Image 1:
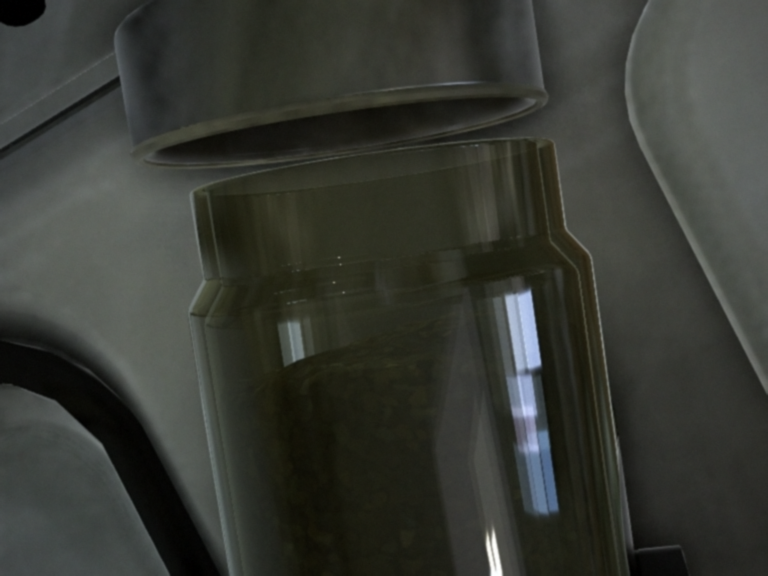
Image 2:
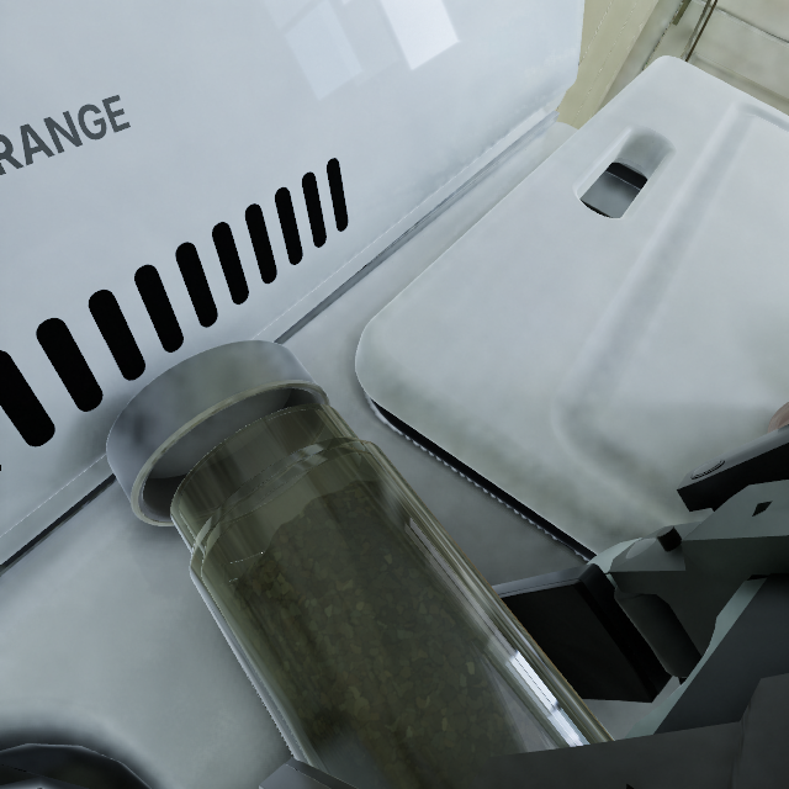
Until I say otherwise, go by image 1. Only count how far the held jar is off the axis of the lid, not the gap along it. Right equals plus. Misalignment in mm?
2.9 mm

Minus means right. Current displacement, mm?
-2.9 mm

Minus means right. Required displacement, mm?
2.9 mm
